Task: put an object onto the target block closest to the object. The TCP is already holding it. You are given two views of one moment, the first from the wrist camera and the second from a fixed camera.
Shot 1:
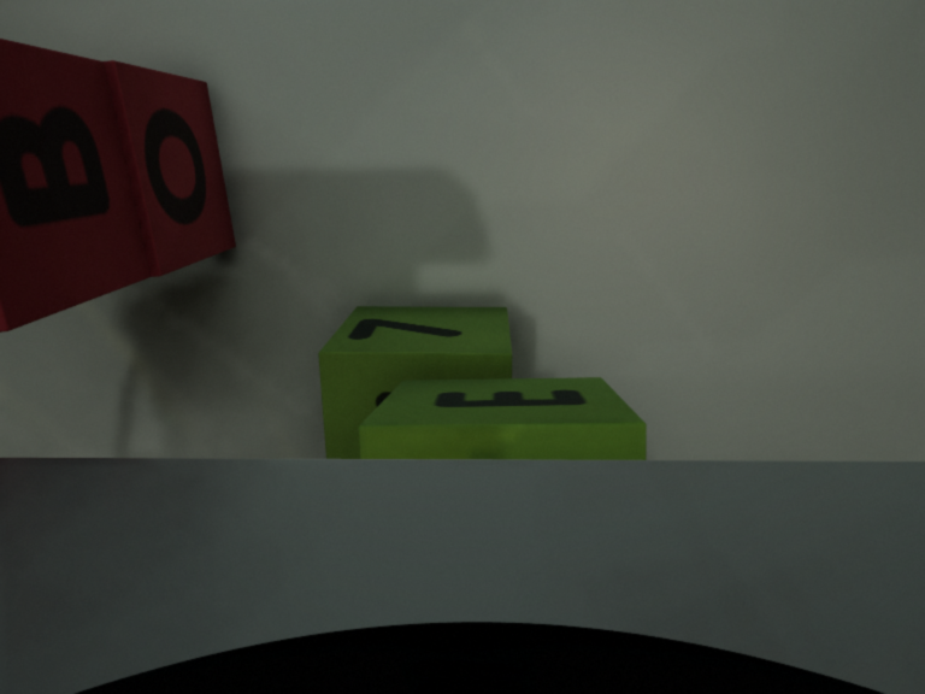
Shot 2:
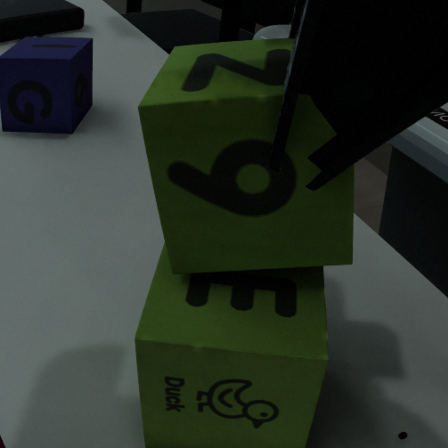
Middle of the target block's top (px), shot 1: (417, 441)
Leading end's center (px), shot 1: (502, 475)
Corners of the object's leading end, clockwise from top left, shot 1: (402, 380), (601, 376), (602, 569), (409, 568)
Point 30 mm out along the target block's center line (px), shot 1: (402, 501)
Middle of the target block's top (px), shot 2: (238, 286)
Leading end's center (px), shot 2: (263, 219)
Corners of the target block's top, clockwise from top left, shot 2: (169, 227), (323, 246), (328, 360), (132, 337)
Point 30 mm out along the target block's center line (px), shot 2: (249, 193)
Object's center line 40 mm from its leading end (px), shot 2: (252, 96)
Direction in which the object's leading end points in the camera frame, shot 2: [0.01, 0.77, 0.64]
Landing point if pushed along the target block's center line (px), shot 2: (260, 242)
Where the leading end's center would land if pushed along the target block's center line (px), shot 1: (502, 459)
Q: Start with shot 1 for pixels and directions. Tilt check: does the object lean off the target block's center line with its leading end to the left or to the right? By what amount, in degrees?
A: Right, 2°
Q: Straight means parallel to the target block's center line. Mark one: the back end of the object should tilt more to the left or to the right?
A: right
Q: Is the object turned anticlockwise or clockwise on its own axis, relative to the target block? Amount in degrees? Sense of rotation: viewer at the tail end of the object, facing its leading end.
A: Anticlockwise, 2°
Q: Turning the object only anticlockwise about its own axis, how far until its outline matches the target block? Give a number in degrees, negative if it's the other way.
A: -2
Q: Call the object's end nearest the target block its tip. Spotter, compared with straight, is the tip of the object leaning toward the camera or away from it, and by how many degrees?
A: Away from the camera, 11°
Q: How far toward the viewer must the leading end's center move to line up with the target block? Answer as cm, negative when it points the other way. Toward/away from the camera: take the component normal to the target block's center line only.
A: 0.3
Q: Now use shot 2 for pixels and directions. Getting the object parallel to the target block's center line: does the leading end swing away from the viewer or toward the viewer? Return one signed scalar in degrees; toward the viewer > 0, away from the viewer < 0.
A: 1
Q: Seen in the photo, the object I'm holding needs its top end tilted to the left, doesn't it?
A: No
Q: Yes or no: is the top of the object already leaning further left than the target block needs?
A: yes
